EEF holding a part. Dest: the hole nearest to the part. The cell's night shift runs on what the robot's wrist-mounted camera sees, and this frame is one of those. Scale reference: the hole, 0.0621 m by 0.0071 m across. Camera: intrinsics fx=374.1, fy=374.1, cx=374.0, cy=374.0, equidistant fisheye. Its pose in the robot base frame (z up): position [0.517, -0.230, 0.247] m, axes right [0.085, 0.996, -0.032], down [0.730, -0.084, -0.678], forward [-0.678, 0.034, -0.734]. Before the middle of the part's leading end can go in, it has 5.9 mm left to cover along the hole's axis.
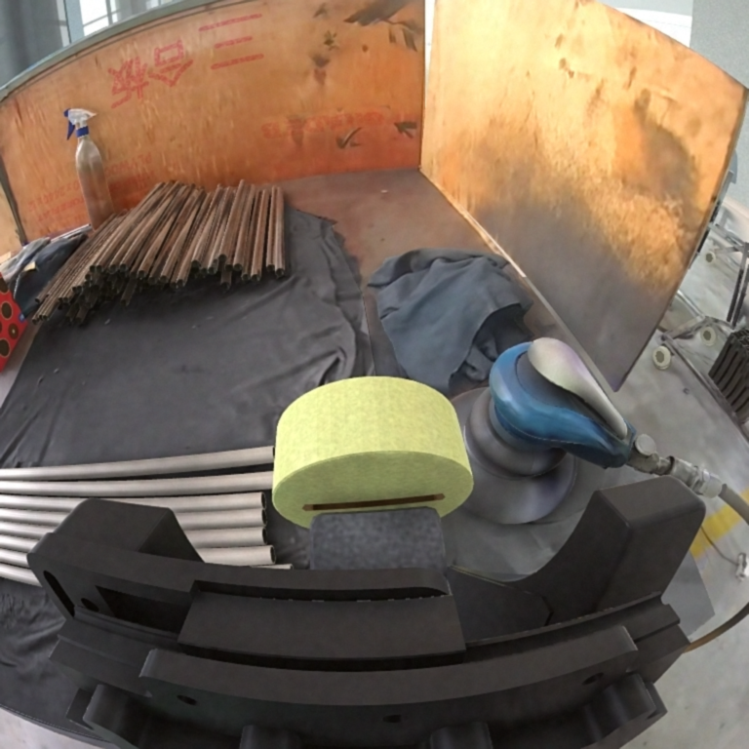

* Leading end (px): [374, 510]
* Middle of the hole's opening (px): [374, 503]
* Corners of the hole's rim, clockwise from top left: [309, 504], [438, 494], [436, 500], [311, 510]
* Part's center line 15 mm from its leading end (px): [376, 541]
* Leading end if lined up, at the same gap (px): [375, 514]
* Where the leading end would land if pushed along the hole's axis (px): [373, 498]
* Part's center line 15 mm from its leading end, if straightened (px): [377, 540]
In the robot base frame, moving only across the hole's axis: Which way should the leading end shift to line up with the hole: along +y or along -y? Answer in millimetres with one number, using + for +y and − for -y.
0.1
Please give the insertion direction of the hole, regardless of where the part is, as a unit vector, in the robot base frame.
[-1.00, 0.00, 0.00]
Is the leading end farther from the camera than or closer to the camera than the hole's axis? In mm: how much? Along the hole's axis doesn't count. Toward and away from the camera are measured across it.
6.2 mm closer
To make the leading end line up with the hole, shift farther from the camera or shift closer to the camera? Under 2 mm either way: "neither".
Farther
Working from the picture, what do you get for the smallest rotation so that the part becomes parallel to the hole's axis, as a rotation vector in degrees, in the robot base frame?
[0, -5, 1]
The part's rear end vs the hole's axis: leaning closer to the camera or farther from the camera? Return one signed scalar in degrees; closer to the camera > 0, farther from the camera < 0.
-5
